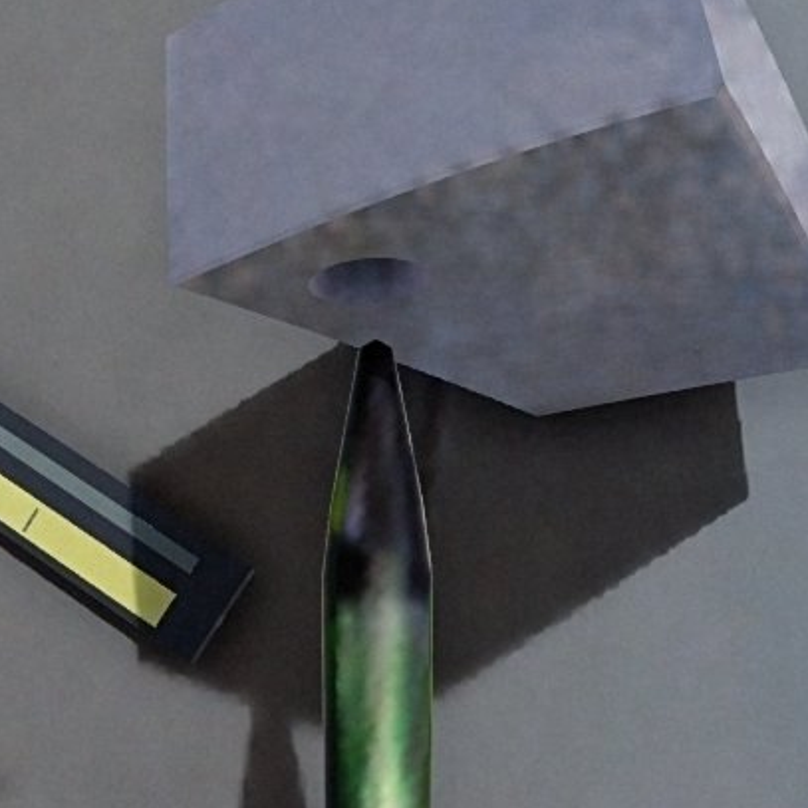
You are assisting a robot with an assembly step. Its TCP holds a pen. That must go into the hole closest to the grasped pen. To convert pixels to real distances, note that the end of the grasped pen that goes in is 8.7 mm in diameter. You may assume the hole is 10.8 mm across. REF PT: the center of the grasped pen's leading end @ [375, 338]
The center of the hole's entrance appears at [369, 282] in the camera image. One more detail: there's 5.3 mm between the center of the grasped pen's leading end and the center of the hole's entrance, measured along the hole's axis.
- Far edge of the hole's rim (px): [371, 303]
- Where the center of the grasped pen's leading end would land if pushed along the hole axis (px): [370, 283]
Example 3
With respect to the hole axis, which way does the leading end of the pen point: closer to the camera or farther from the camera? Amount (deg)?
5° closer
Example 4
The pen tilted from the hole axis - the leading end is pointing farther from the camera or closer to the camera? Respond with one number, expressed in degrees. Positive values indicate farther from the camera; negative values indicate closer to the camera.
-5
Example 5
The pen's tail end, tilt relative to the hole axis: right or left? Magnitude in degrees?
4° left
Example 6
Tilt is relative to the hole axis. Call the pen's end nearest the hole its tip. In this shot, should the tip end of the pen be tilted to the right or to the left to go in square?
It should be tilted to the left.
